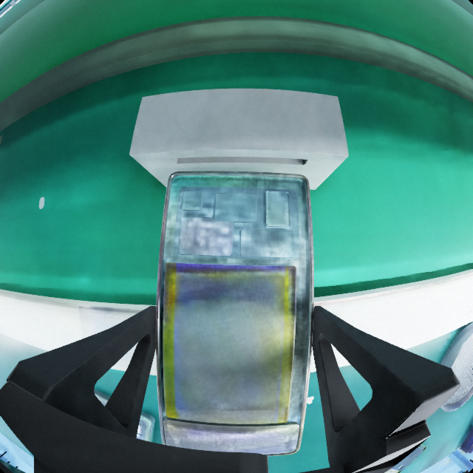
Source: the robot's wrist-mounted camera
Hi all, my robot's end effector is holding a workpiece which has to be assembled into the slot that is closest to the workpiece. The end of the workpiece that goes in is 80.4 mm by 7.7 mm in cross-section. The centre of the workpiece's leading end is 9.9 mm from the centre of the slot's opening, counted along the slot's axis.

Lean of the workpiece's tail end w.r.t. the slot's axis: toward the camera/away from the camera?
Toward
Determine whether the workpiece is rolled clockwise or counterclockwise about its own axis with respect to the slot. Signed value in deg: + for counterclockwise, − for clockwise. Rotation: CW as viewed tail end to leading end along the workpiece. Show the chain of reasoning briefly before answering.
Across its leading end, its midline runs from (173, 173) to (304, 177)
Matched to the slot, that would run from (174, 174) to (304, 176)
So it's rolled about 2° clockwise
Answer: -2
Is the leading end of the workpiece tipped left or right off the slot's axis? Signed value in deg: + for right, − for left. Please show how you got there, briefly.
Leading end at (238, 173)
50 mm back along its center line: (236, 261)
If it were straight, that would be at (236, 262)
The difference has a component of 0.5 px left
At about 1.91 px/mm, that's 0.5 / 1.91 = 0.3 mm
Its tail end leans asin(0.3 / 50) = 0° that way
Answer: 0
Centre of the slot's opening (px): (239, 159)
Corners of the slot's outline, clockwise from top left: (171, 158), (308, 159), (304, 165), (175, 163)
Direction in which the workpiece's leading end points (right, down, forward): [0.03, -0.97, 0.22]
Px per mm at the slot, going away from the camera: 0.7
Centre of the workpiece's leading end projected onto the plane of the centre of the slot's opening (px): (239, 158)
